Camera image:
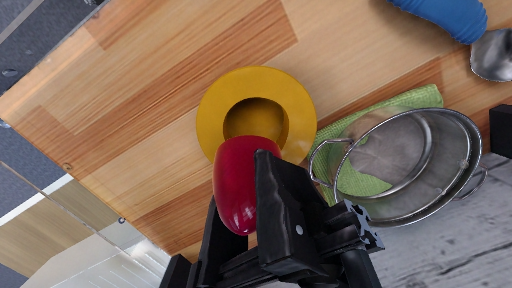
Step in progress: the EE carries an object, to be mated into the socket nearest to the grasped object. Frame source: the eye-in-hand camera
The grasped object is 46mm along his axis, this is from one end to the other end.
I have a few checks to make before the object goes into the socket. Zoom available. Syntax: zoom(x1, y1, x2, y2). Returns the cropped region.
zoom(150, 50, 380, 280)
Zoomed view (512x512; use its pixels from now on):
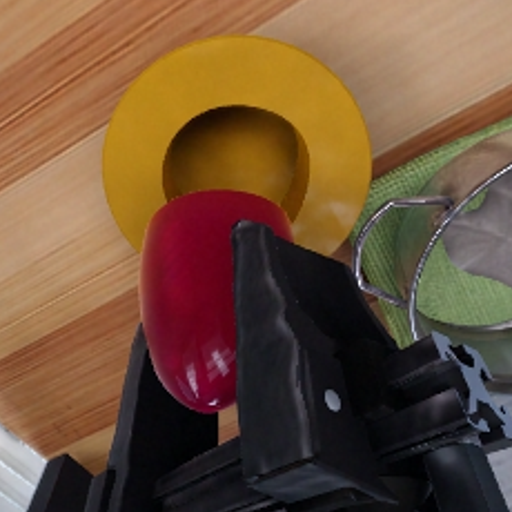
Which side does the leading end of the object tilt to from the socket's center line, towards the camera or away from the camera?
Towards
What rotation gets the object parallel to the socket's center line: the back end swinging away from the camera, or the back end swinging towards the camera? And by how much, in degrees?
Towards, 21°
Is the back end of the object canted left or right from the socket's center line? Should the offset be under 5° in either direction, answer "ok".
ok
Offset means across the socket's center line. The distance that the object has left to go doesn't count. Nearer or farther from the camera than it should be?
farther
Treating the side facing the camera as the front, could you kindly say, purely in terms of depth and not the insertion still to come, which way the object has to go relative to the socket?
Toward the front
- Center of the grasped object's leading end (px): x=220, y=243
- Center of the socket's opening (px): x=238, y=182
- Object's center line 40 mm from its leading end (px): x=223, y=389
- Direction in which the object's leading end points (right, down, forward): [-0.05, -0.69, 0.72]
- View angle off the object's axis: 49°
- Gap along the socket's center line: 7.5 mm
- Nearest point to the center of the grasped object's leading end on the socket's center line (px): x=239, y=191
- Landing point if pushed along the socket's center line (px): x=220, y=231
